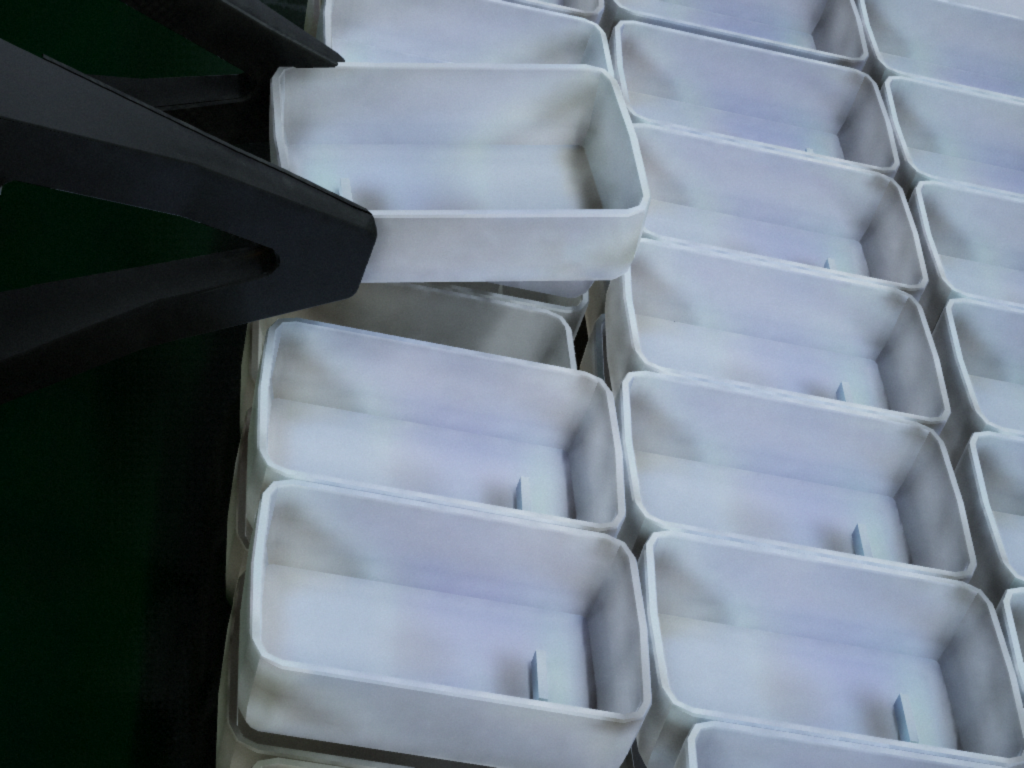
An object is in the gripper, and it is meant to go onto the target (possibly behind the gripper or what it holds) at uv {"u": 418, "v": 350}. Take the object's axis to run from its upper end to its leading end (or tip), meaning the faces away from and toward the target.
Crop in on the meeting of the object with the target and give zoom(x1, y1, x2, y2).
zoom(40, 0, 670, 630)
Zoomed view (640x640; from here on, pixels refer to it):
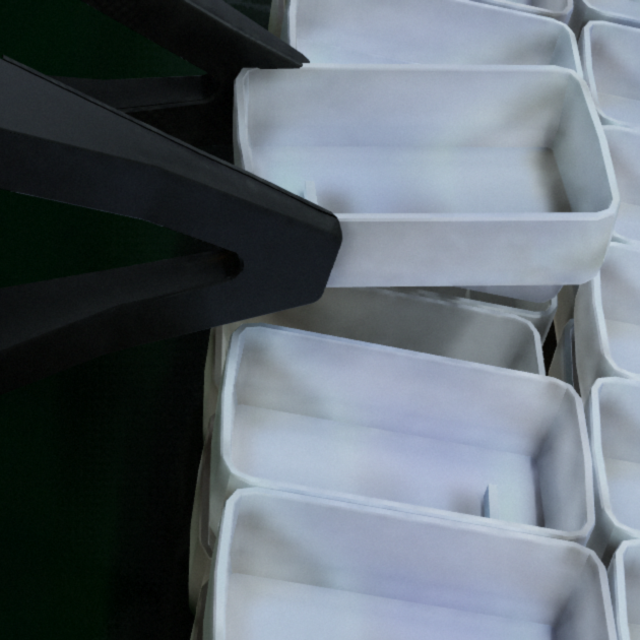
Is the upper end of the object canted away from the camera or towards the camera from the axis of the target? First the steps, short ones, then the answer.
Leading end at (413, 221)
10 mm back along its center line: (420, 174)
If it were straight, that would be at (428, 172)
The difference has a component of 4.0 px towards the camera
At about 3.37 px/mm, that's 4.0 / 3.37 = 1.2 mm
Its upper end leans asin(1.2 / 10) = 7° that way, so its leading end points away from the camera
So: towards
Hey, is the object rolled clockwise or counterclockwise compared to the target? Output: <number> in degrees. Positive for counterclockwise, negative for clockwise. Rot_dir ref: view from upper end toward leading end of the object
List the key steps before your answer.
Across its leading end, its midline runs from (246, 222) to (576, 220)
Matched to the target, that would run from (246, 207) to (578, 235)
So it's rolled about 8° counterclockwise
So: 8
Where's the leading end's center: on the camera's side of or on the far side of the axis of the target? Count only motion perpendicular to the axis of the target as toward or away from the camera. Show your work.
Leading end at (413, 221), target at (384, 355)
Gap along the axis ≈ 31.6 mm
Pushed straight on, it lands at (369, 367)
Its miss has a component of 14.9 px towards the camera
Scale that way ≈ 3.51 px/mm
Offset = 14.9 / 3.51 = 4.2 mm
So: camera's side
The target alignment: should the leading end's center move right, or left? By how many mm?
1.8 mm right
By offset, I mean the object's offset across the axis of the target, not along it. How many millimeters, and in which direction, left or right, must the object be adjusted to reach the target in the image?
1.8 mm, right
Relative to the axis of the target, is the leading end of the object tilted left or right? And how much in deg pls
7° right
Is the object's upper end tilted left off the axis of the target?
yes
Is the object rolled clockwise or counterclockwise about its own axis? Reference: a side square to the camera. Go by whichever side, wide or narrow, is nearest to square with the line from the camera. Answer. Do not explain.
counterclockwise
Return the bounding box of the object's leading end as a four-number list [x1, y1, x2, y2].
[238, 154, 594, 294]
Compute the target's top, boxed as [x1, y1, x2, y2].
[207, 255, 555, 461]
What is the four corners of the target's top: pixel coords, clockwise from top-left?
(220, 255), (543, 317), (555, 461), (207, 397)
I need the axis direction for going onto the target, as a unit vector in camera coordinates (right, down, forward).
[-0.26, 0.75, 0.61]
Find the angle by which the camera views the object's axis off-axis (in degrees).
49
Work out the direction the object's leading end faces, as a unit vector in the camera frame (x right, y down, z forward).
[-0.12, 0.70, 0.70]
